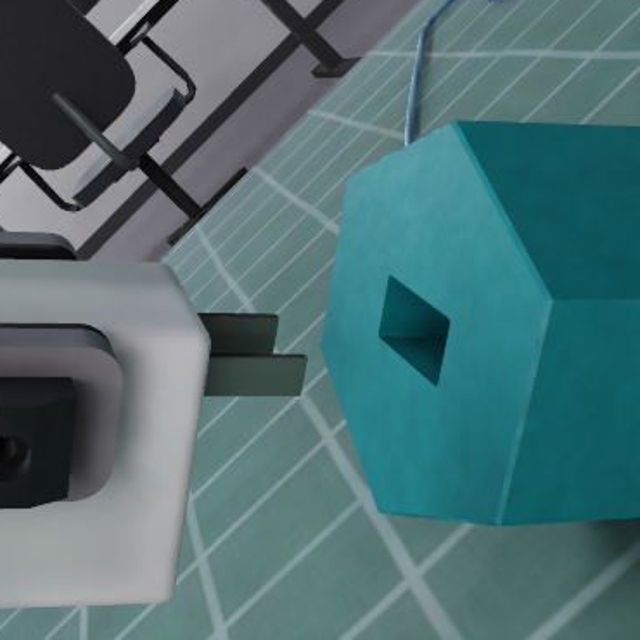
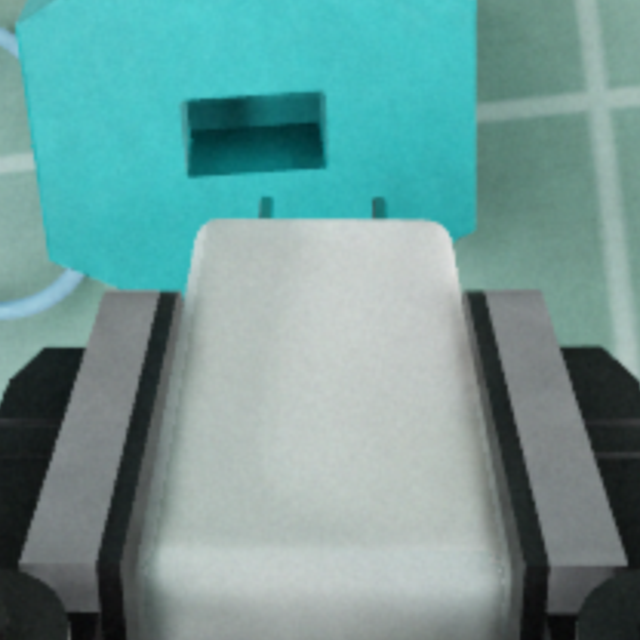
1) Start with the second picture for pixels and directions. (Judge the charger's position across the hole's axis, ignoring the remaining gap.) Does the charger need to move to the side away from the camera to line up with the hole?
No

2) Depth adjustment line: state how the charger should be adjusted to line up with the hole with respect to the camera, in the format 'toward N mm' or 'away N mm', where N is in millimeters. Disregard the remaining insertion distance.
toward 0.7 mm

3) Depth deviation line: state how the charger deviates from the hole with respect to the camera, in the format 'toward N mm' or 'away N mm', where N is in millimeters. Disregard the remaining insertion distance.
away 0.7 mm

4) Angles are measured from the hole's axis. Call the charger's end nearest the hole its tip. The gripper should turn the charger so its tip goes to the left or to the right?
So the tip goes to the left.

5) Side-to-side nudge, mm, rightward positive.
-7.1 mm

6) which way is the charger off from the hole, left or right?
right

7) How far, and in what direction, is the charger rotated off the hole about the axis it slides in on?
3 degrees clockwise

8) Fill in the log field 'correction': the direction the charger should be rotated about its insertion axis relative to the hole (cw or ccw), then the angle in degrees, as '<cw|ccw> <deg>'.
ccw 3
